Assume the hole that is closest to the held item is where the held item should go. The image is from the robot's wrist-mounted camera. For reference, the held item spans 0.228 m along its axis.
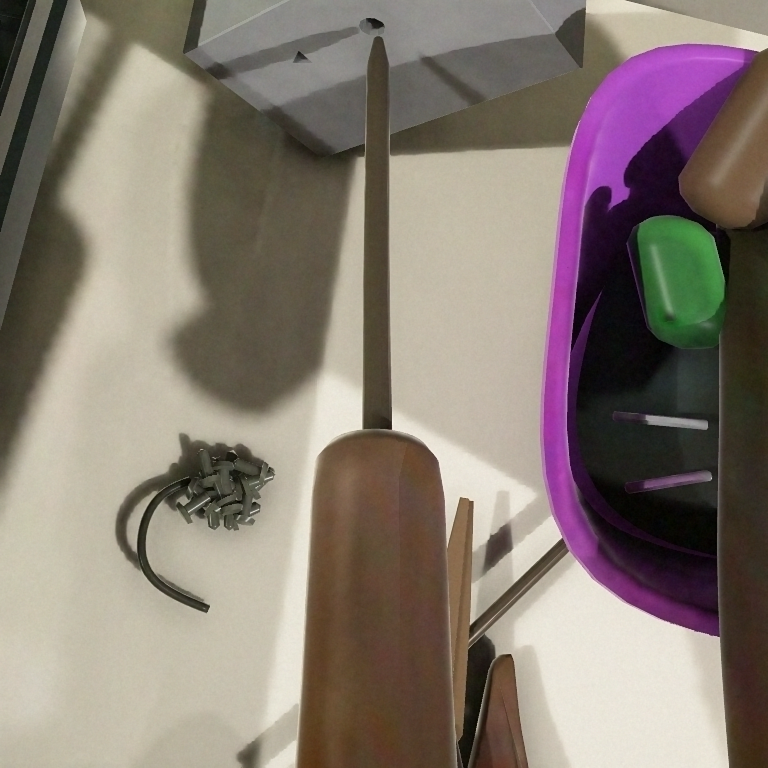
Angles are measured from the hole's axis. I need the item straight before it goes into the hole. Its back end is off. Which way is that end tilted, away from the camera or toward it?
Toward the camera.
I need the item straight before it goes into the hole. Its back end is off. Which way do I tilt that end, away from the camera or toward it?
Away from the camera.
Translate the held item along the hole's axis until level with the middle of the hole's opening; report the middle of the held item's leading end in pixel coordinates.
(381, 19)
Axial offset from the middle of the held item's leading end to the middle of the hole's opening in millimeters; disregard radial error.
6.0 mm
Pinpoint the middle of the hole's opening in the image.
(372, 26)
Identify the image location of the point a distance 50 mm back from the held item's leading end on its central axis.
(377, 203)
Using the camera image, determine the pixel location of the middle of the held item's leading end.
(378, 40)
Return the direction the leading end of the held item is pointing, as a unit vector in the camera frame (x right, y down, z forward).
[0.00, -0.88, 0.48]
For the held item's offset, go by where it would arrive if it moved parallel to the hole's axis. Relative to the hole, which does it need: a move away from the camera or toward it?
away
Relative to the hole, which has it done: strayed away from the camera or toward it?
toward
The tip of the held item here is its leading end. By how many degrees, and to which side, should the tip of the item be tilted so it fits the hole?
5.2° to the right
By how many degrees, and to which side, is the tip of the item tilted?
5.2° to the left
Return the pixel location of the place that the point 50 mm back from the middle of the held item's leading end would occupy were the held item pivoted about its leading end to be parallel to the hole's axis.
(352, 226)
